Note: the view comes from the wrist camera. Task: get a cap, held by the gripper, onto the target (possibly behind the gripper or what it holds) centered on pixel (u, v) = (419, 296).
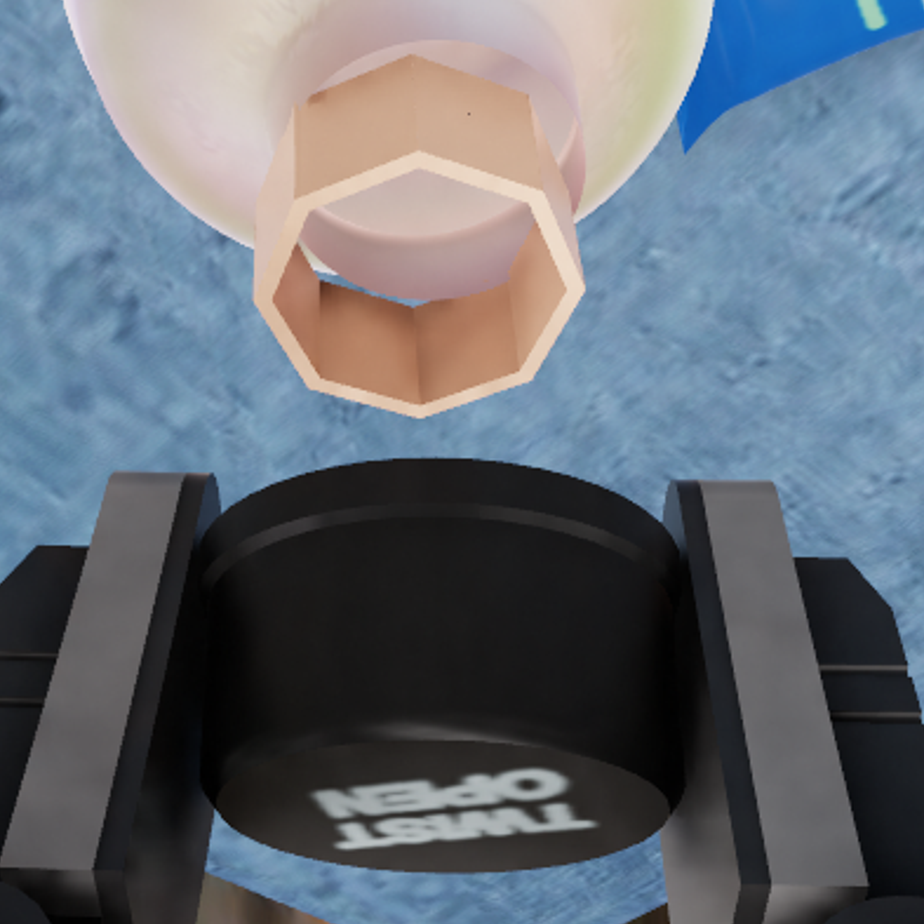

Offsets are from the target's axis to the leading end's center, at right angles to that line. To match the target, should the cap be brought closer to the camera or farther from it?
Farther

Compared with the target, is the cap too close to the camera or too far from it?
Too close

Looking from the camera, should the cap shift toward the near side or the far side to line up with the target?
Far side

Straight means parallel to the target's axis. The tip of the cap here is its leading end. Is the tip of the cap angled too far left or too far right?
Too far right

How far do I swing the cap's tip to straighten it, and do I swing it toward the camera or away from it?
16°, away from the camera

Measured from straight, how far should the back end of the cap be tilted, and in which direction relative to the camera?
16°, toward the camera

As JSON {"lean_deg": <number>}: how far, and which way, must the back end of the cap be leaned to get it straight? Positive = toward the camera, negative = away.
{"lean_deg": 16}
